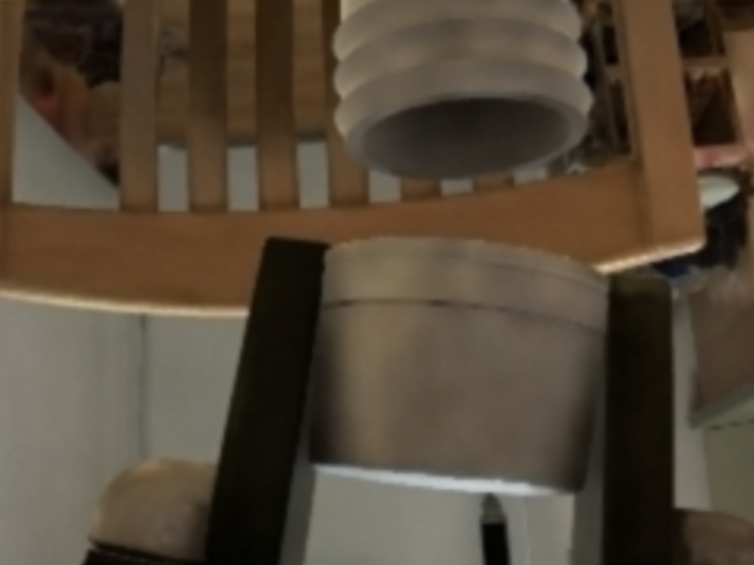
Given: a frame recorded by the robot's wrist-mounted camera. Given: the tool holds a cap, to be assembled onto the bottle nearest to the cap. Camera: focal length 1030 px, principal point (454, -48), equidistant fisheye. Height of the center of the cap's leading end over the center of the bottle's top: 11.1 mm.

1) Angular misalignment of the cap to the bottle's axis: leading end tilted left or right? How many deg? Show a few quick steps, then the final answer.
Leading end at (466, 278)
20 mm back along its center line: (448, 454)
If it were straight, that would be at (480, 455)
The difference has a component of 31.8 px left
At about 9.44 px/mm, that's 31.8 / 9.44 = 3.4 mm
Its tail end leans asin(3.4 / 20) = 10° that way, so its leading end points right
So: 10° right
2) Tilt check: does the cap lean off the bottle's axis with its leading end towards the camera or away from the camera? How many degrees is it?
1° away
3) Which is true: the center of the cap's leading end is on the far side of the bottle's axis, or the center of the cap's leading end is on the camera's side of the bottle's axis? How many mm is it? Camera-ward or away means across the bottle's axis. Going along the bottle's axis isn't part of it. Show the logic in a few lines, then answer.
Leading end at (466, 278), bottle at (466, 140)
Gap along the axis ≈ 11.1 mm
Pushed straight on, it lands at (458, 185)
Its miss has a component of 43.7 px away from the camera
Scale that way ≈ 3.07 px/mm
Offset = 43.7 / 3.07 = 14.2 mm
So: 14.2 mm to the far side
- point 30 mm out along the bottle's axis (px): (490, 433)
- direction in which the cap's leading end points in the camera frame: [0.10, -0.85, 0.52]
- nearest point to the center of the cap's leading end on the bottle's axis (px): (474, 244)
